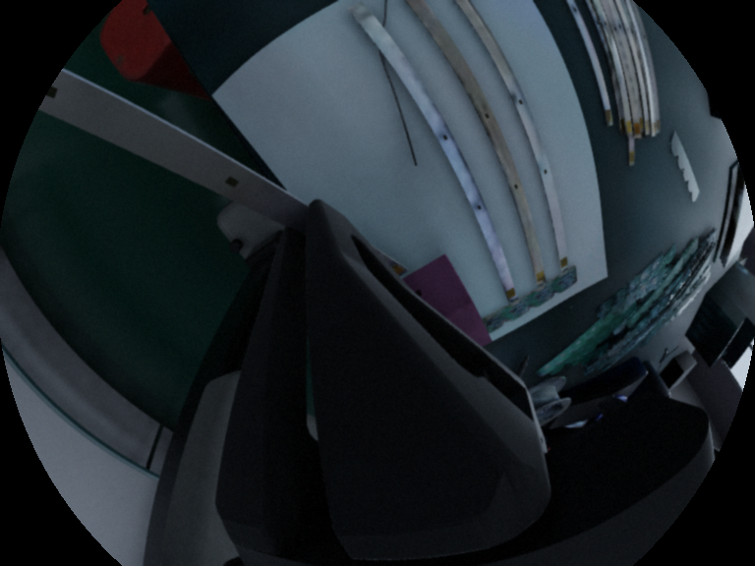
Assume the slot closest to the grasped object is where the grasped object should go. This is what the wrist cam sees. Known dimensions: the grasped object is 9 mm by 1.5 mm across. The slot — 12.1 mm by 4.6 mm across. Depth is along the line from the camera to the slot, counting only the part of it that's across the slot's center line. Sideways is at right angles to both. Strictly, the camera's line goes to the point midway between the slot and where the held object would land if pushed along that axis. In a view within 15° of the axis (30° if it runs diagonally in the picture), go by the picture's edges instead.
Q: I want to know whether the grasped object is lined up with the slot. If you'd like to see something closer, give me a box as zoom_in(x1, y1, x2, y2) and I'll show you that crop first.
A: zoom_in(360, 240, 460, 340)
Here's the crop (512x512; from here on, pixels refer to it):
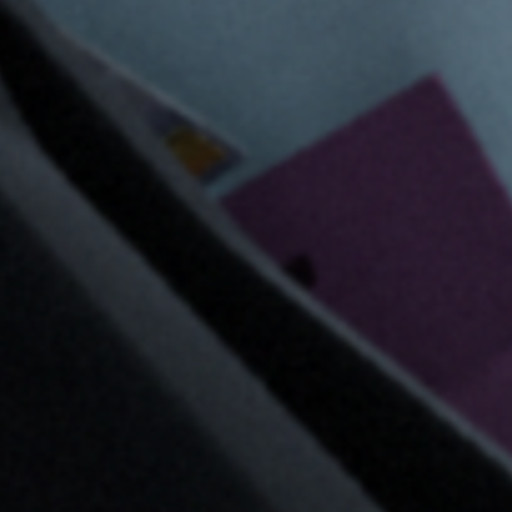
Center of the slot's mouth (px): [261, 297]
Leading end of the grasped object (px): [208, 177]
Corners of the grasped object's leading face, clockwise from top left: [169, 198], [242, 146], [248, 156], [175, 209]
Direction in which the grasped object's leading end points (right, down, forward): [0.49, 0.21, 0.85]
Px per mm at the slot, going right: 9.8
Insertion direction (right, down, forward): [0.52, 0.52, 0.67]
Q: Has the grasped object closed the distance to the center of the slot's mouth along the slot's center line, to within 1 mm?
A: No
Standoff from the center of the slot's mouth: 13.7 mm
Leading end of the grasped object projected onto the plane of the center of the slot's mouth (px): [268, 249]
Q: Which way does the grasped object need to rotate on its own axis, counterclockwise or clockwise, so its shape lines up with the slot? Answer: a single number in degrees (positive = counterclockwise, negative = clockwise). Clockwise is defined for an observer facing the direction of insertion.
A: -3
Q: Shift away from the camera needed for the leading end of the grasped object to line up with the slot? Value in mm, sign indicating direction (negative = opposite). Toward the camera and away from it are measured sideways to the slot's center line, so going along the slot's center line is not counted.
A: -4.4
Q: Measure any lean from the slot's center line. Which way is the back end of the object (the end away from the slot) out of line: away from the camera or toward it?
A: Toward it
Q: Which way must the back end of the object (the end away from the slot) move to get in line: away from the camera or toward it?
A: Away from the camera
